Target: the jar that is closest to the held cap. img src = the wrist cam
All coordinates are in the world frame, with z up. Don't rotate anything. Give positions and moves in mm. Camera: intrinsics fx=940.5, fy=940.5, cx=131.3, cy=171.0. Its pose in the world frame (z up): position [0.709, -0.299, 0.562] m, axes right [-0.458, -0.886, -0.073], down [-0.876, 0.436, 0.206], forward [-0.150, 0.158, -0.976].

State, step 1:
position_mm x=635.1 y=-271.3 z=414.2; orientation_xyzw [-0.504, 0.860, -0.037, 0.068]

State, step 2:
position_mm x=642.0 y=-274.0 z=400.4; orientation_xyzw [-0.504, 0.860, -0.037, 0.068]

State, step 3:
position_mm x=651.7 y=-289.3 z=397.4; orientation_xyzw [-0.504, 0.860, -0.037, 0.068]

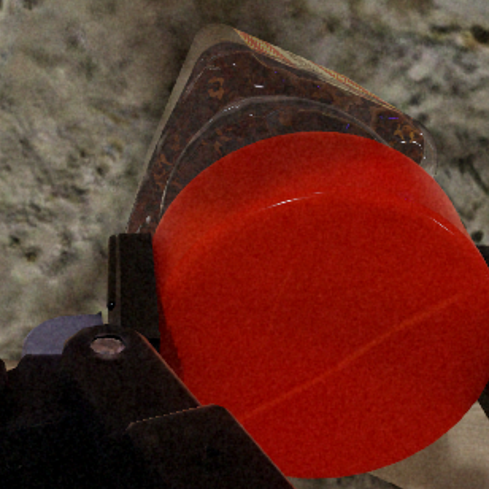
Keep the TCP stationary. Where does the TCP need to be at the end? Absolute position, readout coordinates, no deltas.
x=651.7 y=-289.3 z=397.4
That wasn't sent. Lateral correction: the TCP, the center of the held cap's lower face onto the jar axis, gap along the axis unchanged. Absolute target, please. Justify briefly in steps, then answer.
Now at x=651.7 y=-289.3 z=397.4
Move by x=2.3 y=-0.2 z=0.0
x: 651.7 + 2.3 = 654.0
y: -289.3 - 0.2 = -289.5
z: 397.4 + 0.0 = 397.4
=> x=654.0 y=-289.5 z=397.4
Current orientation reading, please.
[-0.504, 0.860, -0.037, 0.068]
